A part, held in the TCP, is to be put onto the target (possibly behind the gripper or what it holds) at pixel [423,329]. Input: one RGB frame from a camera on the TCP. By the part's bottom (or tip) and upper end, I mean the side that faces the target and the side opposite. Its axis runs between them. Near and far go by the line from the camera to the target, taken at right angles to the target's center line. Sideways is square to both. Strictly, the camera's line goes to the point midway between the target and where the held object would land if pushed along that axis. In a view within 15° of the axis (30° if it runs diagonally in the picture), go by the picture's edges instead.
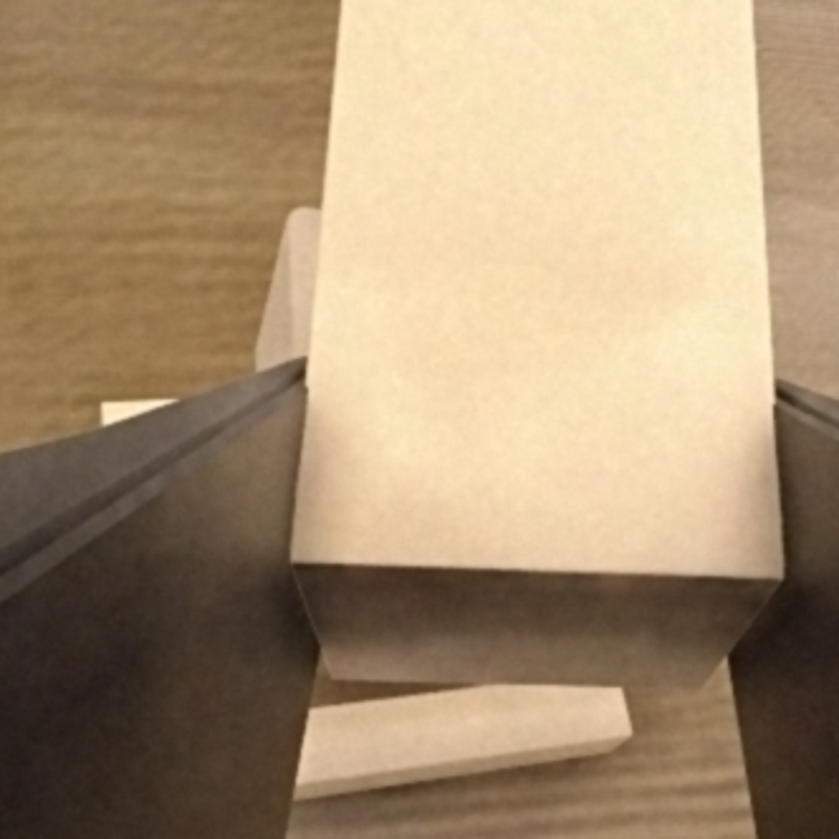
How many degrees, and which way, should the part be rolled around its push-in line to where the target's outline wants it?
7° counterclockwise.
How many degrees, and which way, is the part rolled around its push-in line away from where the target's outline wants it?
7° clockwise.
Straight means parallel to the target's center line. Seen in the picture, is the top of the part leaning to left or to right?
left
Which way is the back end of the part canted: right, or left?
It's canted left.
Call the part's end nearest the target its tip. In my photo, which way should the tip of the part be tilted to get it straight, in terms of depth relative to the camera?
Toward the camera
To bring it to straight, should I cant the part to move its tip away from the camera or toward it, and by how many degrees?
Tip toward the camera, 9°
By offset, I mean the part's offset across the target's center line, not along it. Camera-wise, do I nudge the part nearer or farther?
farther
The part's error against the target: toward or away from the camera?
Toward
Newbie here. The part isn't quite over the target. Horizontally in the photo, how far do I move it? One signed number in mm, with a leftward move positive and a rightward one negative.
+9.0 mm
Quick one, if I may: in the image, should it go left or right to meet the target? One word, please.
left
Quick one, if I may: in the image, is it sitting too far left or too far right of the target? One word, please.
right
